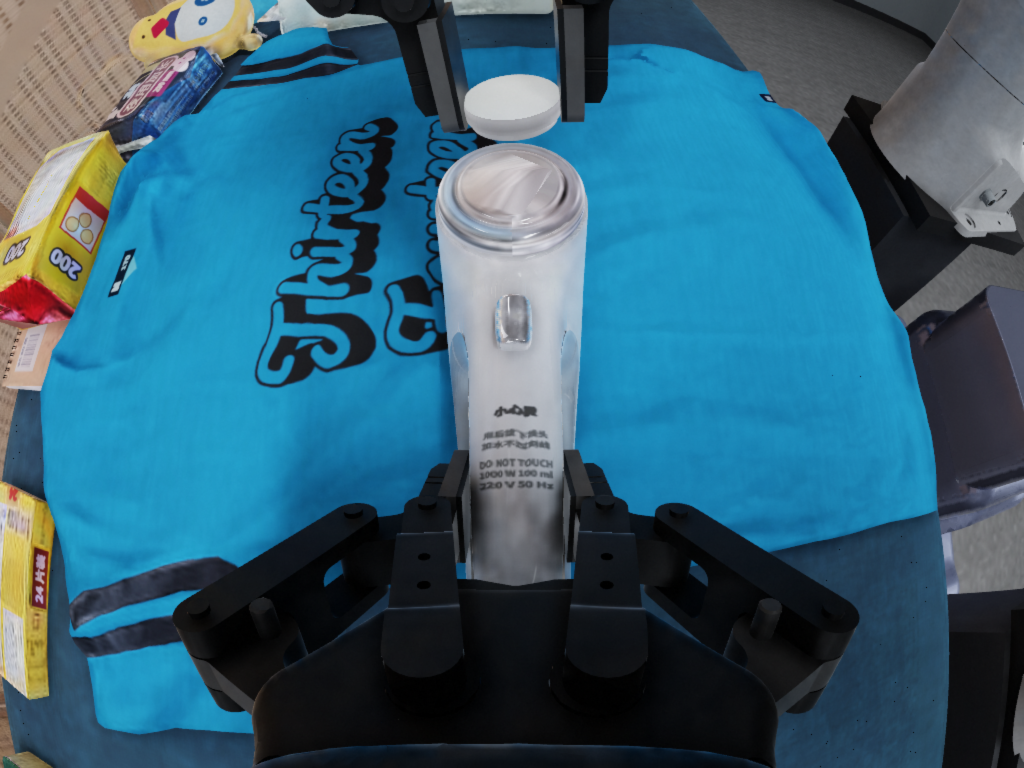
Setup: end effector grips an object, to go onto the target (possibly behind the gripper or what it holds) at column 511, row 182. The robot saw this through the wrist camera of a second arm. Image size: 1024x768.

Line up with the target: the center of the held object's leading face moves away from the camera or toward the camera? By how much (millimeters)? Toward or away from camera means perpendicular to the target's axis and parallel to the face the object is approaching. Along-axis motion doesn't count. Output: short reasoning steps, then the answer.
Bottom at (514, 117), target at (511, 182)
Gap along the axis ≈ 32.4 mm
Pushed straight on, it lands at (515, 187)
Its miss has a component of 5.2 px toward the camera
Scale that way ≈ 1.86 px/mm
Offset = 5.2 / 1.86 = 2.8 mm
Answer: Away, 2.8 mm
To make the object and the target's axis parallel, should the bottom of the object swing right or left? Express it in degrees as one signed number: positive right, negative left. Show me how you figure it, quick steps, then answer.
Bottom at (514, 117)
10 mm back along its center line: (511, 90)
If it were straight, that would be at (514, 91)
The difference has a component of 3.1 px left
At about 3.36 px/mm, that's 3.1 / 3.36 = 0.9 mm
Its rear end leans asin(0.9 / 10) = 5° that way, so its bottom points right
Answer: -5
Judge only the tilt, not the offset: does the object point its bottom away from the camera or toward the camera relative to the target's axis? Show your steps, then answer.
Bottom at (514, 117)
10 mm back along its center line: (511, 90)
If it were straight, that would be at (514, 91)
The difference has a component of 1.3 px away from the camera
At about 1.72 px/mm, that's 1.3 / 1.72 = 0.8 mm
Its rear end leans asin(0.8 / 10) = 5° that way, so its bottom points toward the camera
Answer: Toward
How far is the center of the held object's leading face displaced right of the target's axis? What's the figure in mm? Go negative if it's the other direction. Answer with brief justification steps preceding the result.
Bottom at (514, 117), target at (511, 182)
Gap along the axis ≈ 32.4 mm
Pushed straight on, it lands at (515, 187)
Its miss has a component of 3.8 px right
Scale that way ≈ 2.74 px/mm
Offset = 3.8 / 2.74 = 1.4 mm
Answer: 1.4
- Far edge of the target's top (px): (510, 148)
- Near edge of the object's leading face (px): (514, 141)
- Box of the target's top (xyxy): [456, 148, 565, 221]
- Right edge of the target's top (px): (565, 182)
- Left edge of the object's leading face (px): (470, 121)
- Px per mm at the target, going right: 2.7
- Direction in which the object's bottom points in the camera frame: [0.10, 0.43, 0.90]
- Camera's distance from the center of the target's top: 17.7 cm
